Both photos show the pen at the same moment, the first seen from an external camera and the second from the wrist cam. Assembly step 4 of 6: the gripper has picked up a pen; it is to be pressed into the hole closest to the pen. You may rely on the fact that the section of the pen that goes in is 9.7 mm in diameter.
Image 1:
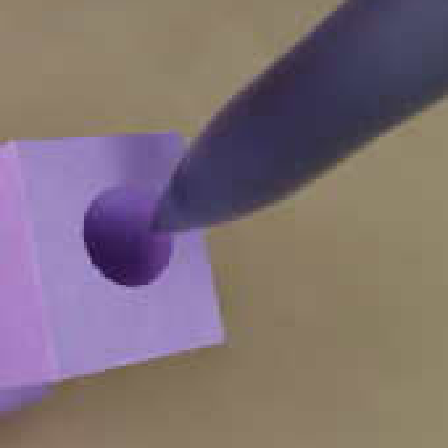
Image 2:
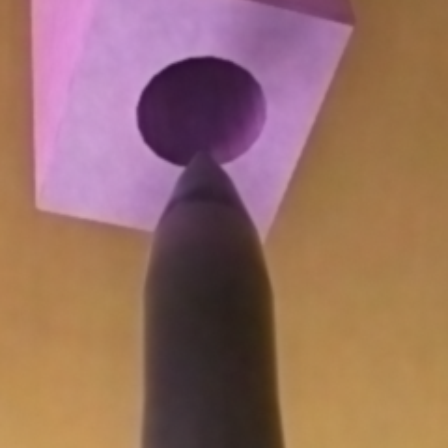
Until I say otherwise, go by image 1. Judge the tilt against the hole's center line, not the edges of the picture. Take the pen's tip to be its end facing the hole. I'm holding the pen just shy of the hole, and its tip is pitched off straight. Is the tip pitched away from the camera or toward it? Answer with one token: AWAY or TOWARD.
AWAY
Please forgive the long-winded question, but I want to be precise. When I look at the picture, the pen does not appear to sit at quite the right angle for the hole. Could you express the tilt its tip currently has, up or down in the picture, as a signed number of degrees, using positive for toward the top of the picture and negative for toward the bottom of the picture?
-7.9°
